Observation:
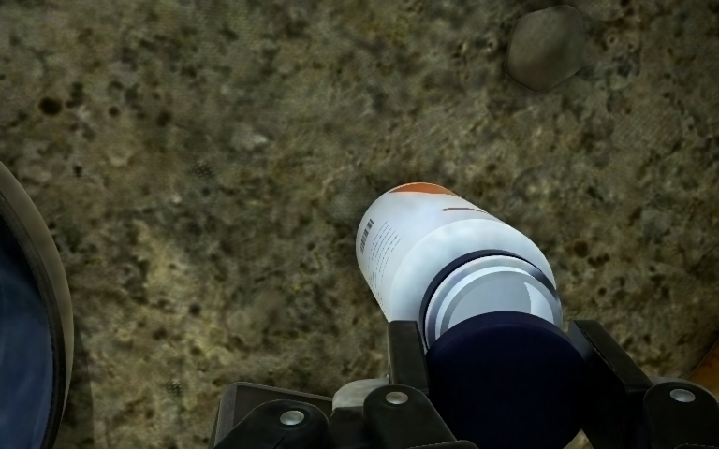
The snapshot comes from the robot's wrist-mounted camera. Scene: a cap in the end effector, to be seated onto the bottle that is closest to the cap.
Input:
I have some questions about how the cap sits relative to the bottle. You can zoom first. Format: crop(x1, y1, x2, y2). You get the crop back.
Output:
crop(310, 119, 640, 449)
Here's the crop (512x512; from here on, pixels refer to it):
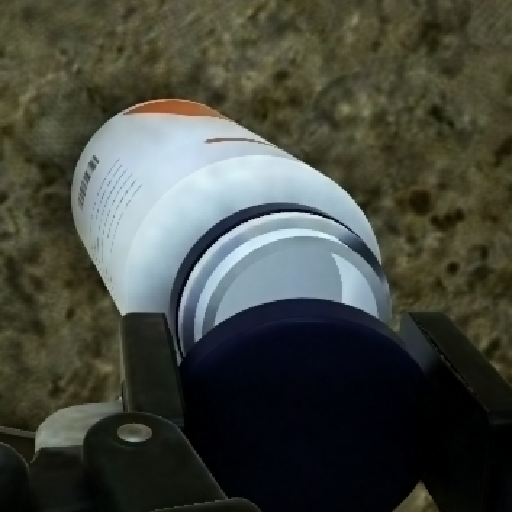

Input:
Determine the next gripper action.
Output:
Tilt the cap's back end 8° to the right and 8° toward the top of the picture, pivoting on its leading end. Move the cap 8.3 mm to the right and 4.0 mm toward the top of the picture. Then slide it straight on.

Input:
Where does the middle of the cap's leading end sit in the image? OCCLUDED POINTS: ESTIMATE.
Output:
[294, 413]

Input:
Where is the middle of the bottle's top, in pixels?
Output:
[296, 330]

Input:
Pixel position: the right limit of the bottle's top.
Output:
[389, 325]

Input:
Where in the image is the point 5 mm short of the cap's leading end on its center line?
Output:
[300, 433]

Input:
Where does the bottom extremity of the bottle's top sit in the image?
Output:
[292, 421]

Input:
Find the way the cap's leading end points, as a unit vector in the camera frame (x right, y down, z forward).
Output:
[0.00, -0.34, 0.94]

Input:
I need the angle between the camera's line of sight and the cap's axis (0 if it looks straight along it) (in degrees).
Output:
35°

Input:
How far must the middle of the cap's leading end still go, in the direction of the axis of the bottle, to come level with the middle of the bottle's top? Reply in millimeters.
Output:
22.7 mm

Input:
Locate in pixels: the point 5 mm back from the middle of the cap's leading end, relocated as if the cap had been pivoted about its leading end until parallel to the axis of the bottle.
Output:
[306, 428]

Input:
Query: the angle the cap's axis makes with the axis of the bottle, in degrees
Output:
12°
